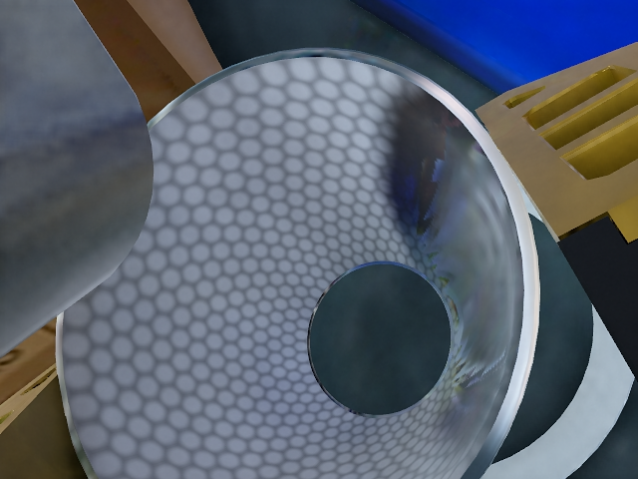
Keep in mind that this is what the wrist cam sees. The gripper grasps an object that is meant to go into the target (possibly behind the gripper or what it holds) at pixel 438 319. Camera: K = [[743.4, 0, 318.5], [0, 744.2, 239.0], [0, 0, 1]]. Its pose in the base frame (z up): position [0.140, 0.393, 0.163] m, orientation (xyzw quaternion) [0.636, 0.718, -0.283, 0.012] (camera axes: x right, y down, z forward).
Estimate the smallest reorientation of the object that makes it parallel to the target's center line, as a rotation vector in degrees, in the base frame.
[-2, -9, 0]

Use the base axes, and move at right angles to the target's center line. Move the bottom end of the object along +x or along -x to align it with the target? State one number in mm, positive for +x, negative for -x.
-15.2

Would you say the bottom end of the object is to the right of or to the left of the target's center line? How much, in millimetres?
3.9 mm left

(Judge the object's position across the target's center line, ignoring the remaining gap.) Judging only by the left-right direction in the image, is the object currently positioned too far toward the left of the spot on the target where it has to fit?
Yes

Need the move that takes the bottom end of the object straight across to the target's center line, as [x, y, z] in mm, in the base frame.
[-15.2, 0.8, 0.0]

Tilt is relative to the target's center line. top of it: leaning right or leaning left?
left

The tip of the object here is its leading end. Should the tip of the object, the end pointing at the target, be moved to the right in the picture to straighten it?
No

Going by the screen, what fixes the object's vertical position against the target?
Bring it higher

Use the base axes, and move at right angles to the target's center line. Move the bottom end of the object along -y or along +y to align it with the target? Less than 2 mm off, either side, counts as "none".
none

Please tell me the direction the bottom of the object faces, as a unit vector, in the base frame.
[-0.16, 0.03, -0.99]

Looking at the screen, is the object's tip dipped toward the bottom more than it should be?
No

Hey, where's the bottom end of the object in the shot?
[377, 337]

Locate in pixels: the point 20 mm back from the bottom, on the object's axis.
[334, 322]

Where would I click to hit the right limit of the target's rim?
[597, 299]

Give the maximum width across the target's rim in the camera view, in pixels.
304

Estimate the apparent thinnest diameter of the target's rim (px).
285

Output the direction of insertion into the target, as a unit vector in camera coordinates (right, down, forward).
[0.38, 0.39, 0.84]

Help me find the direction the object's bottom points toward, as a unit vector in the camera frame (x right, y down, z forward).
[0.43, 0.24, 0.87]

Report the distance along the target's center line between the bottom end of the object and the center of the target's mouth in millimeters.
36.8 mm

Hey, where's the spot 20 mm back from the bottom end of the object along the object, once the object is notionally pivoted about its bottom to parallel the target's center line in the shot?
[340, 304]

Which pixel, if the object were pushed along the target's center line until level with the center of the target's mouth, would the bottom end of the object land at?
[426, 381]
